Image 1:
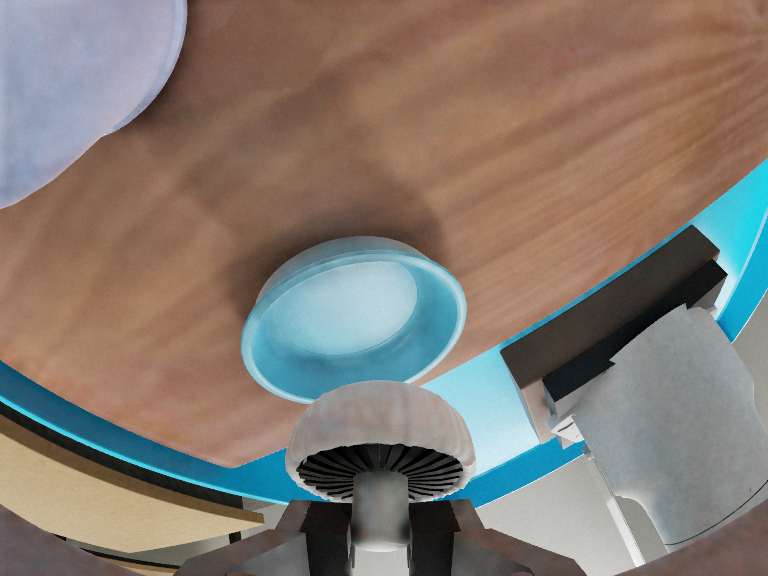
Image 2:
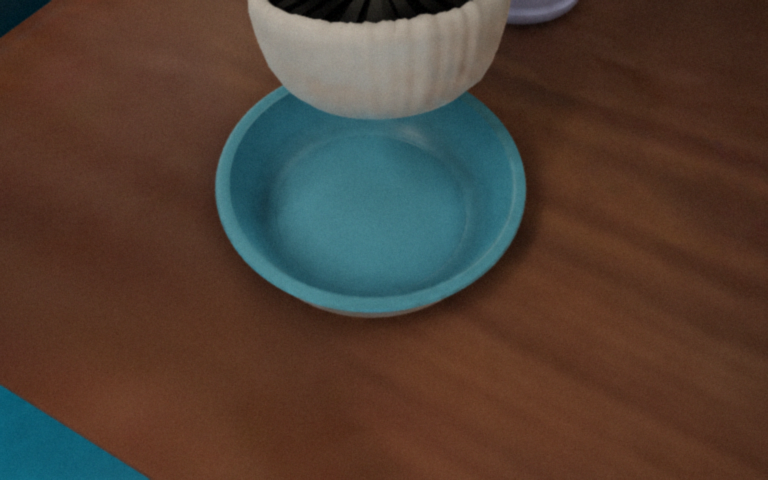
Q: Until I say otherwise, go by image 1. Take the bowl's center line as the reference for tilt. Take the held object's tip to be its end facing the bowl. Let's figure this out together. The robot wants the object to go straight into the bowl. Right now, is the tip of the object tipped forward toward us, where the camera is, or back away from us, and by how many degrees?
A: Back away from us, 8 degrees.
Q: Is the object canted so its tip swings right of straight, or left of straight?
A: Right
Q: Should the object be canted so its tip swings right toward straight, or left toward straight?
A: Left
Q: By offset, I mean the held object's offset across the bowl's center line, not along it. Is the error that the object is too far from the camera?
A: No
